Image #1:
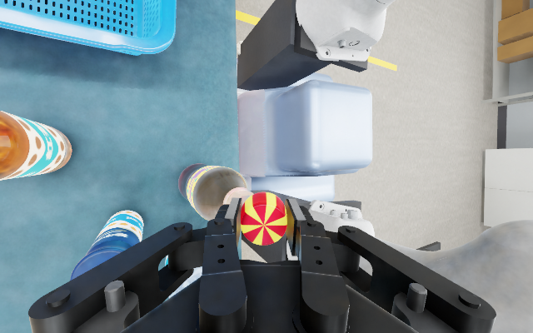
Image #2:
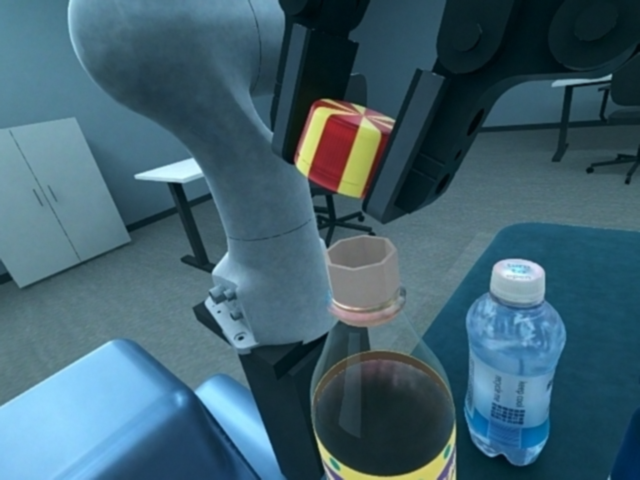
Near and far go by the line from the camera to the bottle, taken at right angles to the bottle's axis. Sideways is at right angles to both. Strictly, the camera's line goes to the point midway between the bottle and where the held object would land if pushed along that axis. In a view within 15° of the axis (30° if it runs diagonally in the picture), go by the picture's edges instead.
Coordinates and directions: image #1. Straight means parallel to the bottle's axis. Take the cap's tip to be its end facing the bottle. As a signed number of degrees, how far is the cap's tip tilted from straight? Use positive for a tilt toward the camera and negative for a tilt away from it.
-17.5°
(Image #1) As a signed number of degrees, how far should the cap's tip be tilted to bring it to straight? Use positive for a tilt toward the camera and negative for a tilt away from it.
+17.5°
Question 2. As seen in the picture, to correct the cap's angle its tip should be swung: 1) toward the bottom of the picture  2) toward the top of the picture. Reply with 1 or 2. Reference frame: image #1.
1
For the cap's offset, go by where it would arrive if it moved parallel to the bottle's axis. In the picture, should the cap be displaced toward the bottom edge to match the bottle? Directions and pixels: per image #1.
Yes
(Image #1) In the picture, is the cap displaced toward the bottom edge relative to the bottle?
No
